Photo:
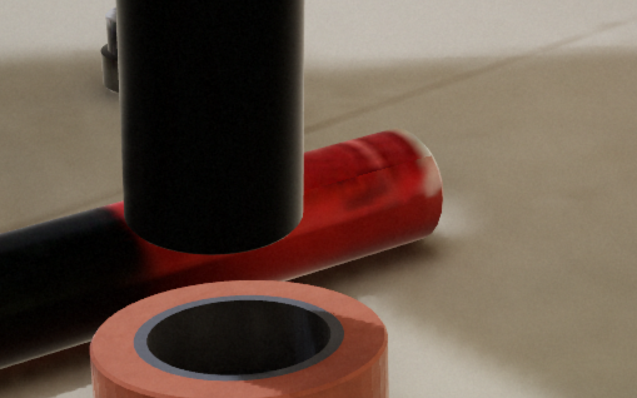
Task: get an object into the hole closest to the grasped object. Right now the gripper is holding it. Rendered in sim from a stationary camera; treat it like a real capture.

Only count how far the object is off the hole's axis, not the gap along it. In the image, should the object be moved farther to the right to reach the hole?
Yes
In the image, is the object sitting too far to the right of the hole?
No
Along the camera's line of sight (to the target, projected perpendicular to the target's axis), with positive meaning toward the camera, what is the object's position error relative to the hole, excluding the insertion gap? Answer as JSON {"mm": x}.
{"mm": -2.5}
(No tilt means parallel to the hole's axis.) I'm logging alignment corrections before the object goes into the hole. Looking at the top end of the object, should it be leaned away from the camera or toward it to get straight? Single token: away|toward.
away
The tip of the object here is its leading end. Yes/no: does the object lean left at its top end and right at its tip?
no
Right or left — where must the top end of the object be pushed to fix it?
It must be pushed to the left.
